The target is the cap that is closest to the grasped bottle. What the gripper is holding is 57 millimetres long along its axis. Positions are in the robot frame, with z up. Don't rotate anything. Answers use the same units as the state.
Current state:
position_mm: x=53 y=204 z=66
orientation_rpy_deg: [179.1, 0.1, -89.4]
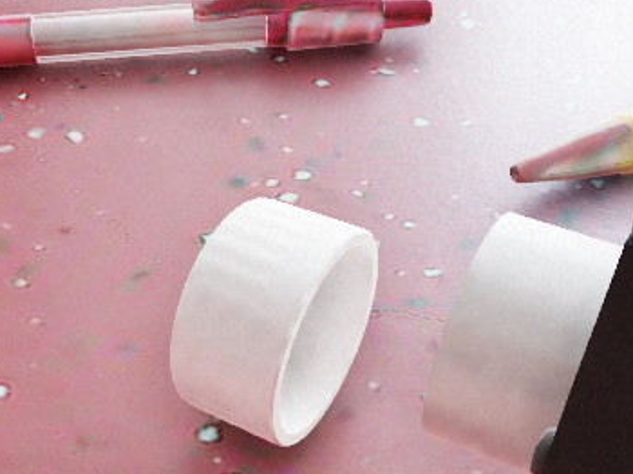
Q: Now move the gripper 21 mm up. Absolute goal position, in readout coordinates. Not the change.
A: x=53 y=204 z=87
